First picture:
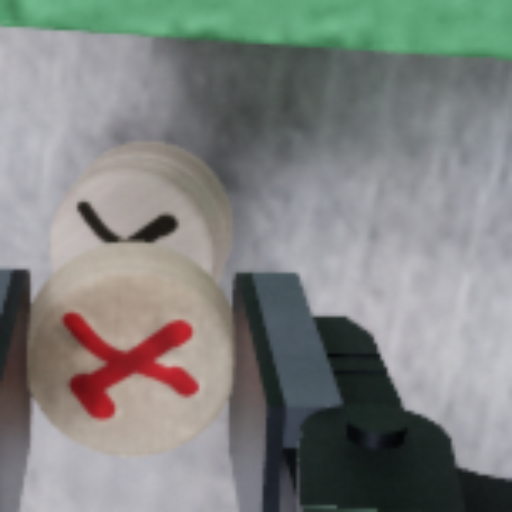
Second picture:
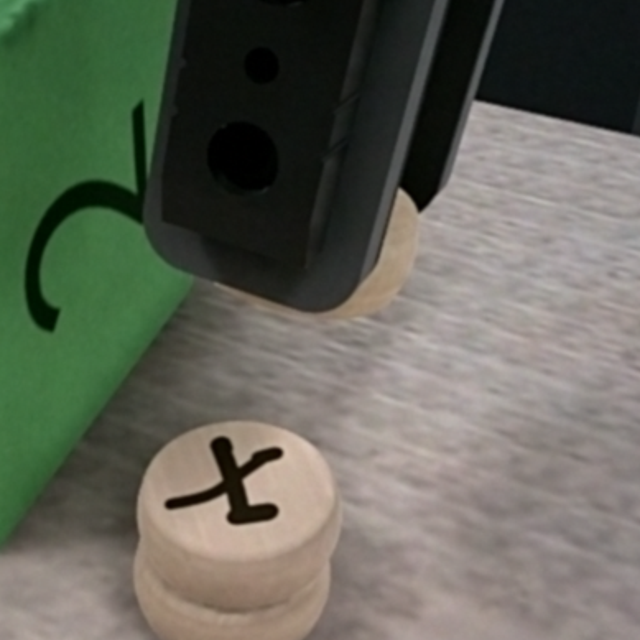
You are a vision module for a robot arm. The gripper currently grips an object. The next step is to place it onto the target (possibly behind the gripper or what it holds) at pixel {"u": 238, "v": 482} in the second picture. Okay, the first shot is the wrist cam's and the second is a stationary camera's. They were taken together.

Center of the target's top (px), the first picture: (128, 253)
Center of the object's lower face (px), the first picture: (130, 330)
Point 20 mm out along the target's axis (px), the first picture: (85, 289)
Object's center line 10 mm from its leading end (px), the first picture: (130, 368)
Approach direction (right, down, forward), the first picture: [0.31, -0.22, 0.93]
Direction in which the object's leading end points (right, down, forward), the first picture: [0.06, -0.37, 0.93]
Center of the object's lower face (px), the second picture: (288, 270)
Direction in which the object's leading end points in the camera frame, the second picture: [-0.19, 0.82, 0.55]
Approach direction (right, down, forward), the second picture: [0.06, 0.72, 0.69]
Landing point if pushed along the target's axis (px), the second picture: (283, 447)
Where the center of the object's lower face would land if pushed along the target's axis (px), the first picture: (182, 278)

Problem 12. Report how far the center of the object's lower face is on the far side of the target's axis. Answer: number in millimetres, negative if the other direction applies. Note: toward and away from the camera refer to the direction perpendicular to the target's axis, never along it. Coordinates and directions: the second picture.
6.1

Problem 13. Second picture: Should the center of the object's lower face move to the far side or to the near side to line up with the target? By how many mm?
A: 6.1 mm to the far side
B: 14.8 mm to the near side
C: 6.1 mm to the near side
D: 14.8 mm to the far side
C

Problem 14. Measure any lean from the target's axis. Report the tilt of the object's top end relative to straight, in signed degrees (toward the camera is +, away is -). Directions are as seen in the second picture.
-11°

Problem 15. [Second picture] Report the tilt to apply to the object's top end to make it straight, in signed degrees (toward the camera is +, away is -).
+11°

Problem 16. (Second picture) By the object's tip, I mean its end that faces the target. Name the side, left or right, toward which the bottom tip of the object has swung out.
left

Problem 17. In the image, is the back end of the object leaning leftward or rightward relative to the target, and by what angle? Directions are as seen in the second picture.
Rightward, 13°
